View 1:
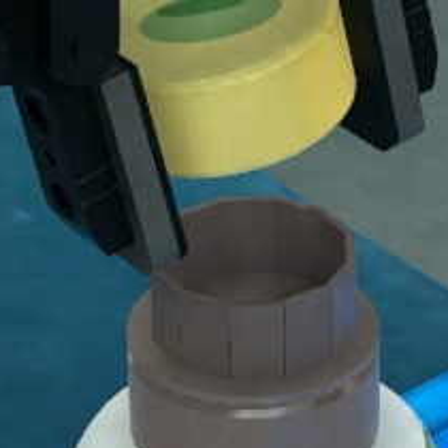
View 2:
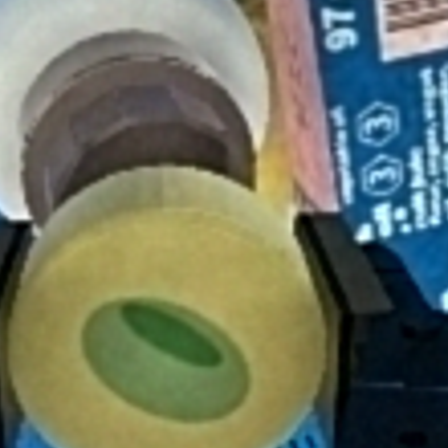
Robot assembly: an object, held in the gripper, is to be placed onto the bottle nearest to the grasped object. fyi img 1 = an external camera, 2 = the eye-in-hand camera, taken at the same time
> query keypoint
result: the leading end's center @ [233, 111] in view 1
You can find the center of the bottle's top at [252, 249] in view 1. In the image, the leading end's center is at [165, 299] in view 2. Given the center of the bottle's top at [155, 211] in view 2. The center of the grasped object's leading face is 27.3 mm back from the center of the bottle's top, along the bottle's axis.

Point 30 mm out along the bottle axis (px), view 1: [250, 90]
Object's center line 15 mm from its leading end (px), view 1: [214, 31]
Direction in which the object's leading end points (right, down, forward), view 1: [0.19, 0.81, 0.55]
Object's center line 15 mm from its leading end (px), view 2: [166, 350]
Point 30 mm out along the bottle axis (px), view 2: [193, 305]
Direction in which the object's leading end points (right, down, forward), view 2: [-0.01, -0.28, 0.96]
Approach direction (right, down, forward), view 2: [-0.18, -0.35, 0.92]
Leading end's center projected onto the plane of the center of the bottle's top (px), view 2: [135, 214]
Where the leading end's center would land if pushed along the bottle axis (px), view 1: [236, 256]

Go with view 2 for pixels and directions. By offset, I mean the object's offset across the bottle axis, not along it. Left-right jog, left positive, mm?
-3.3 mm

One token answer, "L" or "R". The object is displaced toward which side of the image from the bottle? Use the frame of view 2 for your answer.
L

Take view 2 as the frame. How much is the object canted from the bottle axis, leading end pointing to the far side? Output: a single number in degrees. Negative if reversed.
+8

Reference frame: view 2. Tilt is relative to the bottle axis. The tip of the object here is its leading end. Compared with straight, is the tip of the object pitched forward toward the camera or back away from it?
The tip is pitched back away from the camera.

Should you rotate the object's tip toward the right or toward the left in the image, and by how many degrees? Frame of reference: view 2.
Toward the left, 8°

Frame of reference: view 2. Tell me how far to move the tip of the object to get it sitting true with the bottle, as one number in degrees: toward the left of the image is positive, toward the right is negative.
8°
